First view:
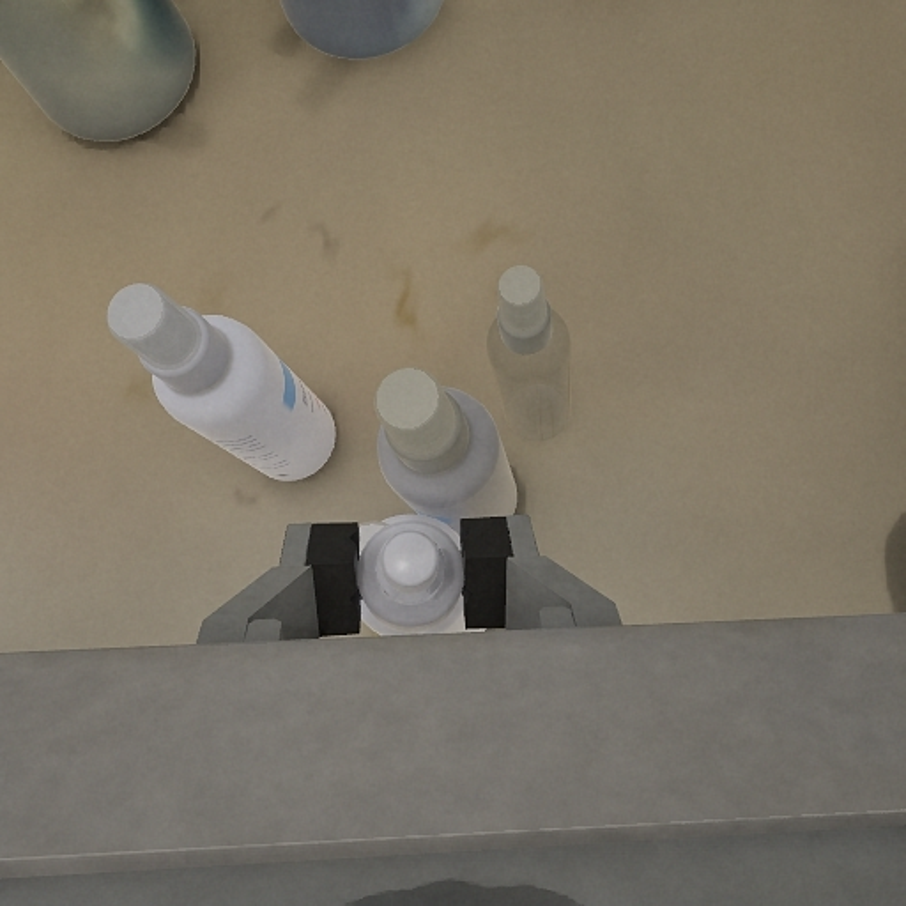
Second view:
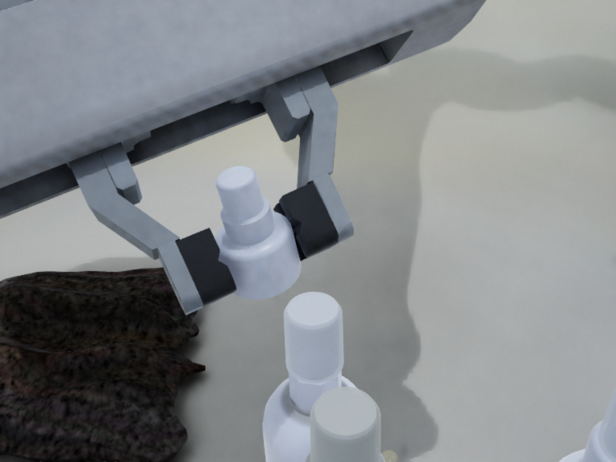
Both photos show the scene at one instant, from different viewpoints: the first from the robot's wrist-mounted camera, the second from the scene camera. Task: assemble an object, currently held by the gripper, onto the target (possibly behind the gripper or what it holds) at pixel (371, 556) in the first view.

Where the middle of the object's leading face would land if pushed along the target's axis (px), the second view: (266, 305)
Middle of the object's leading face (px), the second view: (263, 272)
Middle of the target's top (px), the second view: (312, 308)
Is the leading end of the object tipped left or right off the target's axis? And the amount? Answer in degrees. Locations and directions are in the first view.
10° left
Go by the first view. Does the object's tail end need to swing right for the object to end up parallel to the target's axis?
No
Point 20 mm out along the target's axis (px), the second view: (310, 252)
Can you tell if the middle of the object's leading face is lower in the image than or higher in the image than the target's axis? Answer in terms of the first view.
Lower
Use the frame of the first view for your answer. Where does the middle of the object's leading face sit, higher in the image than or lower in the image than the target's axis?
Lower
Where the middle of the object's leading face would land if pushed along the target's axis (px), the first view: (421, 586)
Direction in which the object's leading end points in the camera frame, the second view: [0.17, 0.76, 0.63]
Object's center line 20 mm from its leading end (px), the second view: (247, 218)
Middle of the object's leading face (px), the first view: (411, 581)
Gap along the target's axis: 12.3 mm
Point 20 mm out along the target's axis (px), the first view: (350, 545)
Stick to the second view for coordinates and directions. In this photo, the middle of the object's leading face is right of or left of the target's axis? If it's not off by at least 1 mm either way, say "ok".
Left
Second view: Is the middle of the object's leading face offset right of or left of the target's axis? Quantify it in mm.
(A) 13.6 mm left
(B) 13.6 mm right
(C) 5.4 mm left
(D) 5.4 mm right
A
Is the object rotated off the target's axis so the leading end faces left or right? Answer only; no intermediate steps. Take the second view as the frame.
Right
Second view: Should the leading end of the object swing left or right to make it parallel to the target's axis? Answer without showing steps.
Left
